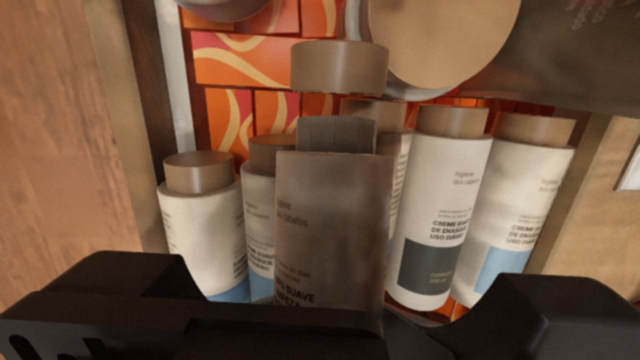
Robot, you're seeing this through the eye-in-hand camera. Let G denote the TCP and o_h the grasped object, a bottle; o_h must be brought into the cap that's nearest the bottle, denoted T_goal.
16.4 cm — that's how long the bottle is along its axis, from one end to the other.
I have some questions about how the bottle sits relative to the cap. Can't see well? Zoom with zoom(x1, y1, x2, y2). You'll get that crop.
zoom(210, 30, 520, 340)
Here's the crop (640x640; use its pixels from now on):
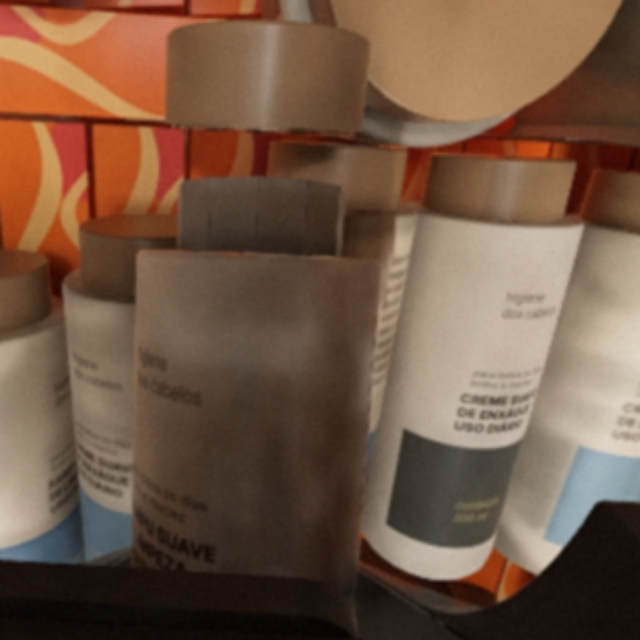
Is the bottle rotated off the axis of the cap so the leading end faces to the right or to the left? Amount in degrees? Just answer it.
Left, 1 degree
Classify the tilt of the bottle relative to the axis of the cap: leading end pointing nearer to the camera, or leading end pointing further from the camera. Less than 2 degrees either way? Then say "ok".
Further
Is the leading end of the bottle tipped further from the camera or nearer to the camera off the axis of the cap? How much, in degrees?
Further, 12 degrees
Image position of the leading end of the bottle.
x=260, y=188
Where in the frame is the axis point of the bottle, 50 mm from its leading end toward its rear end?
x=251, y=391
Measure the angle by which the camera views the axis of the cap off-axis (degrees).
90 degrees
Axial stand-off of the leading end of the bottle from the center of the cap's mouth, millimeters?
13 mm
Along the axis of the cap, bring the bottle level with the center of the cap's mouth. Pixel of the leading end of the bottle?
x=264, y=131
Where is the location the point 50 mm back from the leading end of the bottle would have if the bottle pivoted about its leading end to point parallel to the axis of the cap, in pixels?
x=248, y=375
